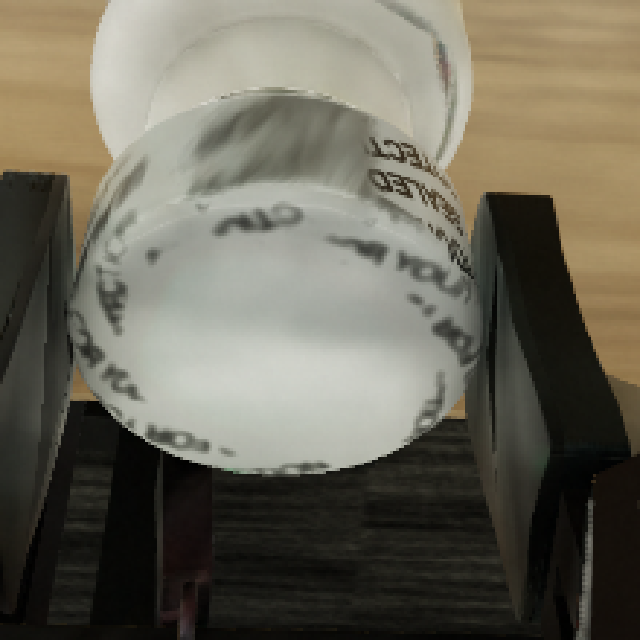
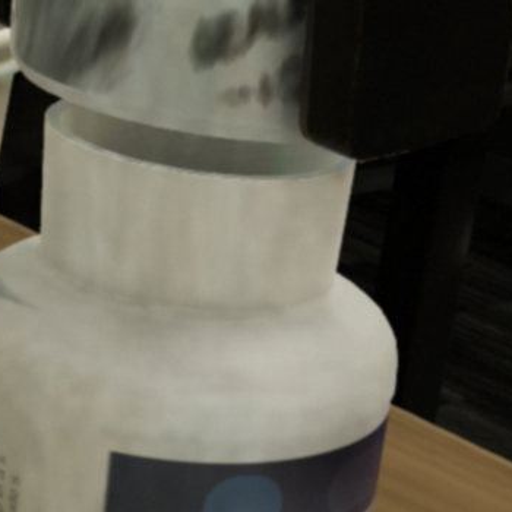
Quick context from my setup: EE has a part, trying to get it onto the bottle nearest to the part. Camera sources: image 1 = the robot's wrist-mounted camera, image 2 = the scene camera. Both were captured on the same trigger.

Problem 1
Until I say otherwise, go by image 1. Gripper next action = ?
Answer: It's lined up and straight, so guide it straight on.

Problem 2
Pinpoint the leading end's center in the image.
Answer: (277,234)

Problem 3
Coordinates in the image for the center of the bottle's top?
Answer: (277,207)

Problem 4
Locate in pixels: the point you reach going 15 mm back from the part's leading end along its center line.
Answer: (273,339)

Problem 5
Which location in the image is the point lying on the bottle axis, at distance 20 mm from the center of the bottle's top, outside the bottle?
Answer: (271,342)

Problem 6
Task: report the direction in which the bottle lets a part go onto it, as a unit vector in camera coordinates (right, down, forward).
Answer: [0.02, -0.59, 0.81]

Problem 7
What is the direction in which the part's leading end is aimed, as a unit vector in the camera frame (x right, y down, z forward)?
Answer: [0.02, -0.59, 0.80]

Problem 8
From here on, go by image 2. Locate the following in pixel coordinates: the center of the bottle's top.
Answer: (202,131)

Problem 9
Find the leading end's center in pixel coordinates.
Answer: (207,90)

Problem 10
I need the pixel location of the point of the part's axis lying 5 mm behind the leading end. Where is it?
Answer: (213,40)

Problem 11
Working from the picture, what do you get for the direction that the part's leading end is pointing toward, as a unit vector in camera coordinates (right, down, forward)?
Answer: [-0.17, 0.89, 0.42]

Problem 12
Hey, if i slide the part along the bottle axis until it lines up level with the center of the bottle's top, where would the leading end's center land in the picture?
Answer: (203,131)

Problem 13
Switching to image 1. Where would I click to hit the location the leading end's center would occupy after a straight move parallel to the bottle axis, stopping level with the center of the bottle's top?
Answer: (278,209)
